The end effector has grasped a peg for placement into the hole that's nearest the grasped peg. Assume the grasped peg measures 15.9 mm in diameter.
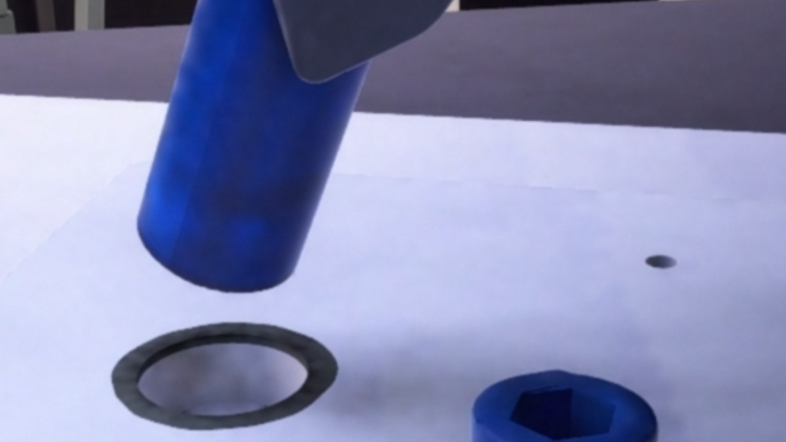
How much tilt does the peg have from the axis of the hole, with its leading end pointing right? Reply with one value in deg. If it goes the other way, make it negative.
-18

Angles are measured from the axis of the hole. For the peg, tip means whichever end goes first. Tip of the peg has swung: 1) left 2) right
1

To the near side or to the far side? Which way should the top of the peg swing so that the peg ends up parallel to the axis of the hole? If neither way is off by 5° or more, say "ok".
Far side
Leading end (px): [216, 241]
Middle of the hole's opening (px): [221, 372]
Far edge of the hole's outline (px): [219, 334]
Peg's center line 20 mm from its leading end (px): [272, 67]
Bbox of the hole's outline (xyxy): [137, 333, 308, 415]
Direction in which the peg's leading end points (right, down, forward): [-0.23, 0.78, 0.58]
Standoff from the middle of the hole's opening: 14.1 mm
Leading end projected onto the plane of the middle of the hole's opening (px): [226, 372]
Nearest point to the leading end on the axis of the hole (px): [212, 242]
